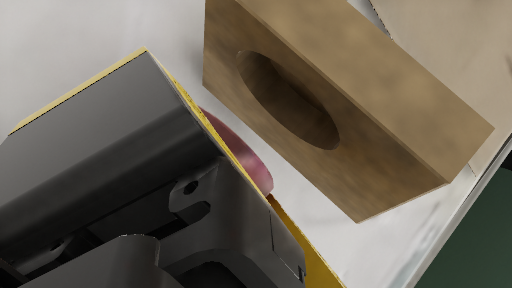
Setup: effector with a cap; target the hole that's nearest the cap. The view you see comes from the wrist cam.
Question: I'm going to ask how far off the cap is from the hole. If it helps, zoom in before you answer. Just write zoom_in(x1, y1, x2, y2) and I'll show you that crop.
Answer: zoom_in(160, 0, 390, 230)
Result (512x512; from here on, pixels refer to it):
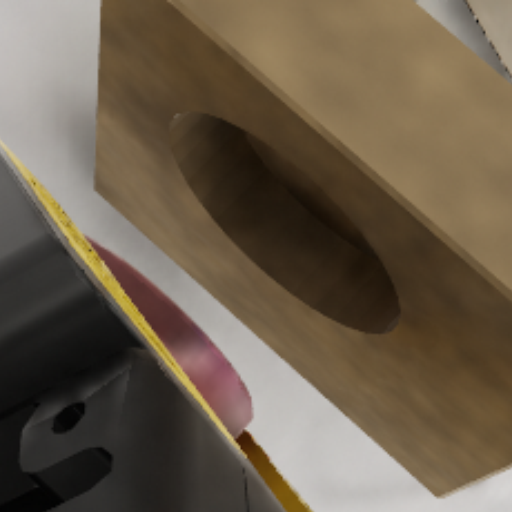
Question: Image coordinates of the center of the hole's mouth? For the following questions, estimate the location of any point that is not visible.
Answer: (281, 226)
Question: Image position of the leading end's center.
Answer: (154, 322)
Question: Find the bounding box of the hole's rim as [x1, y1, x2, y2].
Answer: [169, 112, 399, 334]
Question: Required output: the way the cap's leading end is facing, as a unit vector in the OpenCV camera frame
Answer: [0.66, -0.71, 0.23]
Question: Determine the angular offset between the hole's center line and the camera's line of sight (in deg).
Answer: 71
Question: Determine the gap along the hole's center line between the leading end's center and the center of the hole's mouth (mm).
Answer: 17
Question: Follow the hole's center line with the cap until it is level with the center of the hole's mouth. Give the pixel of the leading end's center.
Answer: (252, 219)
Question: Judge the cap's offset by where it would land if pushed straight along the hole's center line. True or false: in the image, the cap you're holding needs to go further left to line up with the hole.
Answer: False
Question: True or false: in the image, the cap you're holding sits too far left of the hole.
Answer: True
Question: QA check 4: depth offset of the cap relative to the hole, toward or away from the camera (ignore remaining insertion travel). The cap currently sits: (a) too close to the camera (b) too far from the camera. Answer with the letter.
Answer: b
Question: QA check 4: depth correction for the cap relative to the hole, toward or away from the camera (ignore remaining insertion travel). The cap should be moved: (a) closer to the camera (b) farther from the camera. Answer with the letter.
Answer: a
